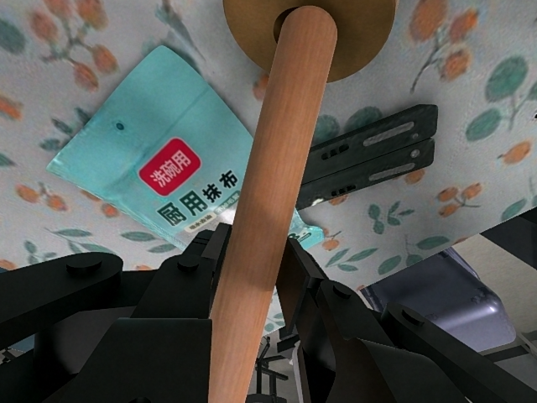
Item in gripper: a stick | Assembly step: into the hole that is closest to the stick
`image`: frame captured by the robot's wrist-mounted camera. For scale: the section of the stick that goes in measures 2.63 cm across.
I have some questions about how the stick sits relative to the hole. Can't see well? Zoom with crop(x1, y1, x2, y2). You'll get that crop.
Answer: crop(220, 0, 470, 250)
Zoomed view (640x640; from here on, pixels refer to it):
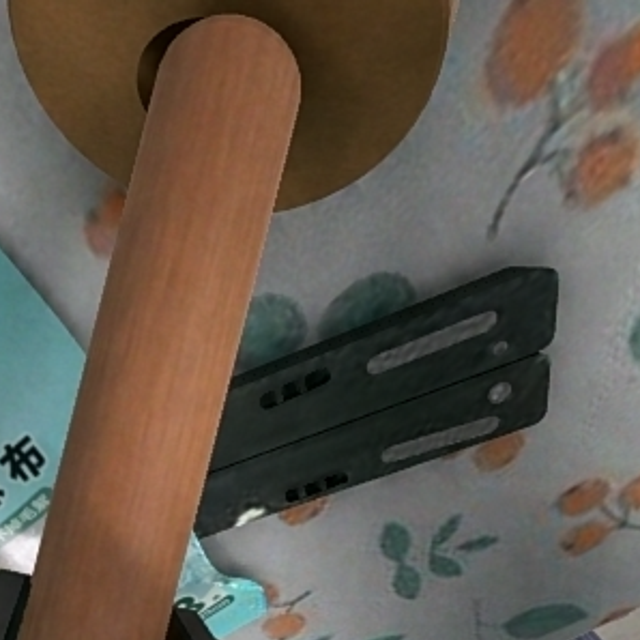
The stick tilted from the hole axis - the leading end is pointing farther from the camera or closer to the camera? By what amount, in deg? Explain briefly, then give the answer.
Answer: If it were straight, the stick would be seen about 51° from end-on
It's seen about 47° from end-on
Its back end leans 51 - 47 = 4° closer to the camera, so its leading end points farther from the camera
Final answer: 4° farther
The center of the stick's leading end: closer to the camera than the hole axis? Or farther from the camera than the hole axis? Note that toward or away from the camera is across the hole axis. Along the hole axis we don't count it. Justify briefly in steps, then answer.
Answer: Leading end at (229, 83), hole at (209, 94)
Gap along the axis ≈ 2.3 mm
Pushed straight in, it lands at (233, 69)
Its miss has a component of 30.2 px closer to the camera
Scale that way ≈ 4.73 px/mm
Offset = 30.2 / 4.73 = 6.4 mm
Final answer: Closer
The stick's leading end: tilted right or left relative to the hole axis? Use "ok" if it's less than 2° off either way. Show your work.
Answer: Leading end at (229, 83)
50 mm back along its center line: (161, 353)
If it were straight, that would be at (165, 359)
The difference has a component of 4.5 px left
At about 5.31 px/mm, that's 4.5 / 5.31 = 0.8 mm
Its back end leans asin(0.8 / 50) = 1° that way, so its leading end points right
Final answer: ok
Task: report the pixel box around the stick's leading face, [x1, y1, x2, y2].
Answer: [163, 5, 301, 140]
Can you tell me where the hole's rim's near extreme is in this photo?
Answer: (224, 19)
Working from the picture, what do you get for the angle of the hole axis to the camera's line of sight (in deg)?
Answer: 52
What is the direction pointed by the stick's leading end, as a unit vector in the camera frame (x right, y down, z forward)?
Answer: [0.24, -0.97, -0.04]
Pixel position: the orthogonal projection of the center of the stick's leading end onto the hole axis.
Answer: (206, 107)
